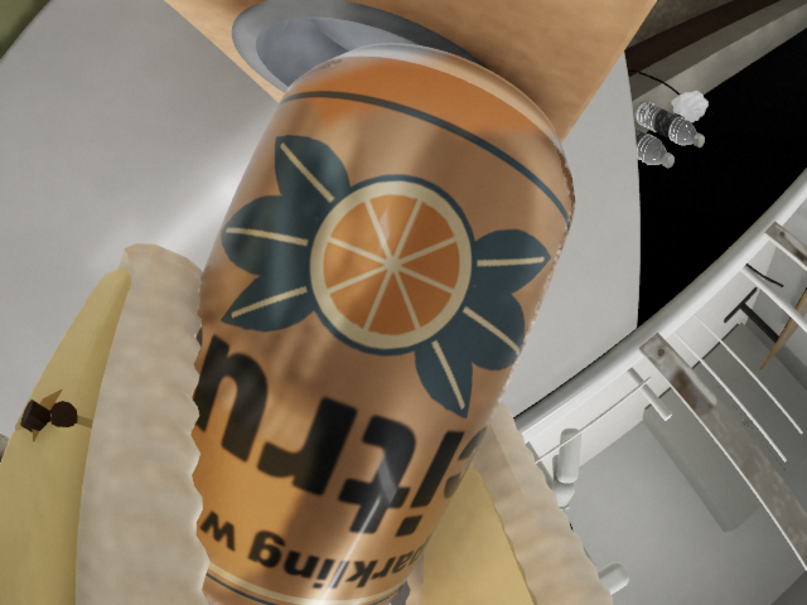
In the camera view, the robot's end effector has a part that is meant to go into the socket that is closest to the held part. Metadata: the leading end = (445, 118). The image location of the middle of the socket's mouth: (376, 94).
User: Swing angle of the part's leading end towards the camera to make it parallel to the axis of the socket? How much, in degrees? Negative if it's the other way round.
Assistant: 4
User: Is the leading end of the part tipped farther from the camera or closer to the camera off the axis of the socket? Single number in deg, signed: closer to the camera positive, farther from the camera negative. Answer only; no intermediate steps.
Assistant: -4
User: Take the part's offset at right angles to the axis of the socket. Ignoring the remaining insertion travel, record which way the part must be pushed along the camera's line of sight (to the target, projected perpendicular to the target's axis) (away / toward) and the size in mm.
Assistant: Away, 15.2 mm
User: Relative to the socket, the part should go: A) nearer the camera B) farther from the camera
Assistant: B
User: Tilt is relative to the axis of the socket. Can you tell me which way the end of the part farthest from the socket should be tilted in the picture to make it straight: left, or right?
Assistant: Right
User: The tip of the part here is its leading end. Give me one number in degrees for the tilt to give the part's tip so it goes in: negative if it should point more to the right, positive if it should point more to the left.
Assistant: +2°
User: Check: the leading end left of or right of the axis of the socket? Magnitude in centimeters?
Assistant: Right, 1.72 cm
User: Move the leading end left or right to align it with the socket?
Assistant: Left
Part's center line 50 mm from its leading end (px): (354, 331)
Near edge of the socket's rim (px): (388, 31)
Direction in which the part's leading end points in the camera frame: [0.39, -0.92, -0.02]
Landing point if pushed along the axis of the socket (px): (452, 99)
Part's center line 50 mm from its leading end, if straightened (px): (362, 331)
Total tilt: 5°
